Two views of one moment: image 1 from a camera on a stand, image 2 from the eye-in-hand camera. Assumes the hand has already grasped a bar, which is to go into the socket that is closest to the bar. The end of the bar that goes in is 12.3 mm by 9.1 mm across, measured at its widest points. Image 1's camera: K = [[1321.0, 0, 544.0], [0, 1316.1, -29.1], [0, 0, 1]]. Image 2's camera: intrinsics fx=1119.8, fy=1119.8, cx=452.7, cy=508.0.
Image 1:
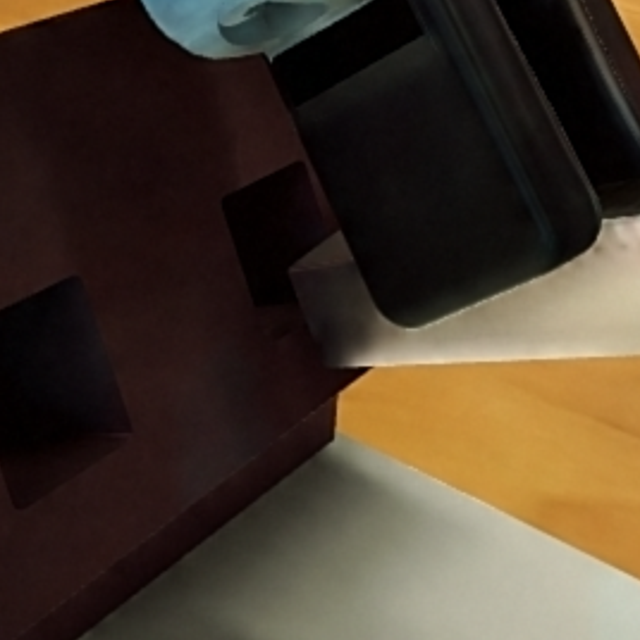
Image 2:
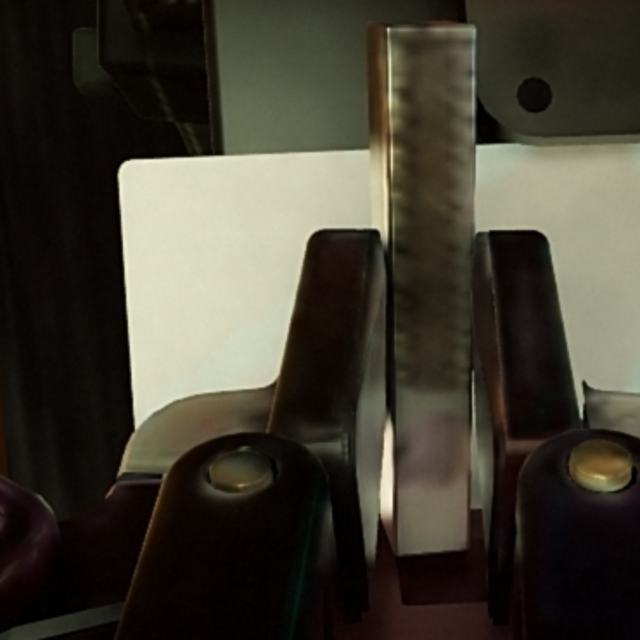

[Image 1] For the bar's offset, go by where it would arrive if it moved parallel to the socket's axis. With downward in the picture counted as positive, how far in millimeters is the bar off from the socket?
+5 mm
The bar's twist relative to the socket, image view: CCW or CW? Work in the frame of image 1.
CCW
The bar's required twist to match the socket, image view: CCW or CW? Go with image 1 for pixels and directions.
CW
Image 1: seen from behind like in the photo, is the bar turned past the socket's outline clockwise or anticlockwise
anticlockwise
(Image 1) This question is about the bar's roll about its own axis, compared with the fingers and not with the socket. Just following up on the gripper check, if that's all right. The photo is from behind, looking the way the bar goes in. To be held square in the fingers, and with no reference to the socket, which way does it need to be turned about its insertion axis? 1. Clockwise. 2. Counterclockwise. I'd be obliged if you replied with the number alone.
1
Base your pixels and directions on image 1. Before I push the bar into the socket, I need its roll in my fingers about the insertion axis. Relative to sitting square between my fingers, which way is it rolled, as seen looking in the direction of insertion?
Counterclockwise
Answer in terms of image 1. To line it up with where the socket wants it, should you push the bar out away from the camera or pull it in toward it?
Pull in
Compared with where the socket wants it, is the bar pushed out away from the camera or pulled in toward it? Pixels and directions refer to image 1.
Pushed out
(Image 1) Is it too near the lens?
No
